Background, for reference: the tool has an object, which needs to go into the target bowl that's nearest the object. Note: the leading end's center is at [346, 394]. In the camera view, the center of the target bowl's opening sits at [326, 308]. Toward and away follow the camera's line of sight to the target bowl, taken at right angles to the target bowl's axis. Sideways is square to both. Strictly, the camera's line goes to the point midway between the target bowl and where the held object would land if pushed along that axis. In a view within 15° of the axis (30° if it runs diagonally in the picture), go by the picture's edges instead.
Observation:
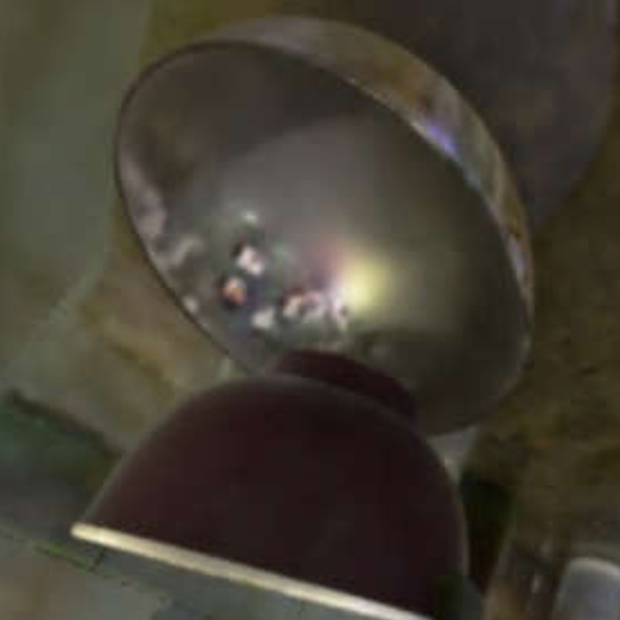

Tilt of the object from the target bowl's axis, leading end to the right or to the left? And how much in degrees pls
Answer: left, 8°
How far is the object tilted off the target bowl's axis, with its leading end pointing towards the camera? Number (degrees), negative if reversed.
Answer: 8
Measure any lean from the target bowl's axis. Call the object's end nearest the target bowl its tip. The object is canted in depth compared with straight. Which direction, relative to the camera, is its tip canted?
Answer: Toward the camera
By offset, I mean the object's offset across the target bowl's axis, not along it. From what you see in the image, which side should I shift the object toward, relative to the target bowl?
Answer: The left
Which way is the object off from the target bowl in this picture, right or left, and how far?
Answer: Right, 17.2 mm
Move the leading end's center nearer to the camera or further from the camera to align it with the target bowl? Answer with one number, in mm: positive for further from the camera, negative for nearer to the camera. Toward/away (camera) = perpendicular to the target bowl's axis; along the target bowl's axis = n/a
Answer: -18.4
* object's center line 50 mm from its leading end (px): [301, 538]
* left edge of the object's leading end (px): [268, 362]
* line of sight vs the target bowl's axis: 52°
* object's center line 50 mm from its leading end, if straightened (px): [282, 526]
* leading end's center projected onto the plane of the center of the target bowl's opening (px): [359, 369]
